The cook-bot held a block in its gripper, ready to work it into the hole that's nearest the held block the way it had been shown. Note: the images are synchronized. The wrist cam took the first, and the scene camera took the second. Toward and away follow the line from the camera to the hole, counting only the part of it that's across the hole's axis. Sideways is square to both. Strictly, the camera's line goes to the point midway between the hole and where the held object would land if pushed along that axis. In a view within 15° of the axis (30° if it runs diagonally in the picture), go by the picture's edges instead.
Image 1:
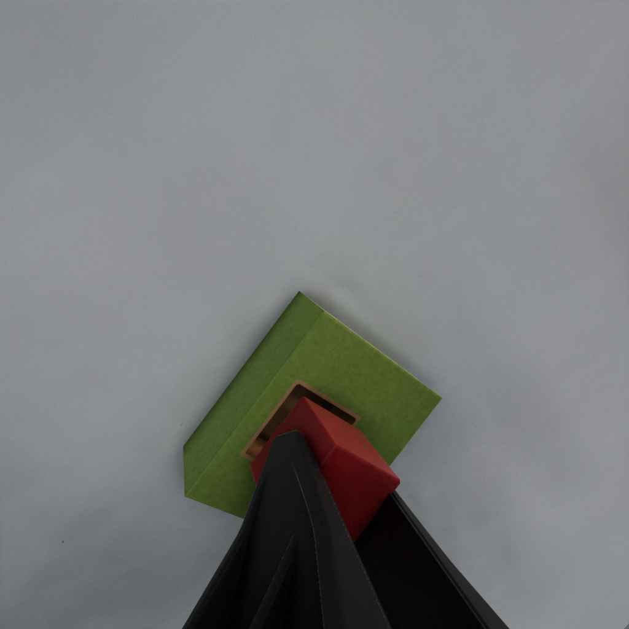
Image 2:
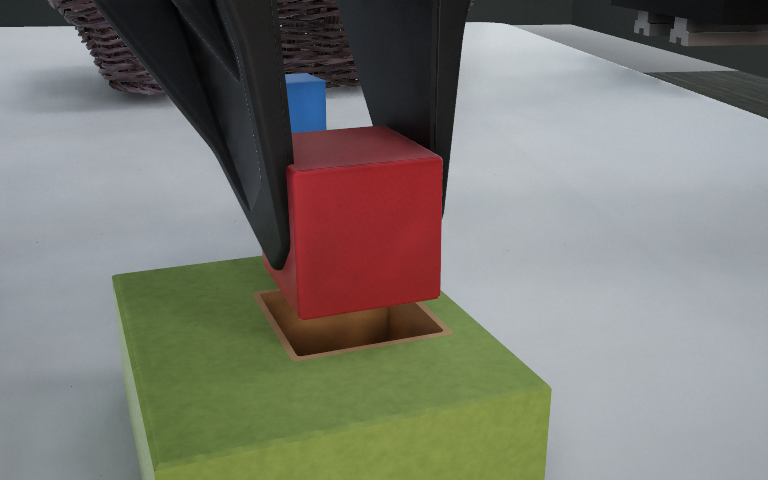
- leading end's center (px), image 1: (306, 446)
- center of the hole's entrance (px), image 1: (303, 435)
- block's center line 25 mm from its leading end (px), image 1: (333, 496)
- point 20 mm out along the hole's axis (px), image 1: (321, 470)
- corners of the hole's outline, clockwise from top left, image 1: (297, 383), (356, 418), (307, 482), (244, 453)
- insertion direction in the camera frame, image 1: [-0.32, -0.28, 0.90]
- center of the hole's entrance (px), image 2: (347, 311)
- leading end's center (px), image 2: (347, 282)
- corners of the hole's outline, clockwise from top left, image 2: (258, 293), (387, 275), (445, 331), (297, 357)
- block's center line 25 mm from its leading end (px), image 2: (345, 163)
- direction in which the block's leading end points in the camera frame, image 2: [0.00, 0.94, 0.34]
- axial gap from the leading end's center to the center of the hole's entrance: 6.4 mm
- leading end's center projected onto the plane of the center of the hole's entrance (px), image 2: (348, 310)
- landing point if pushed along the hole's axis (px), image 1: (301, 436)
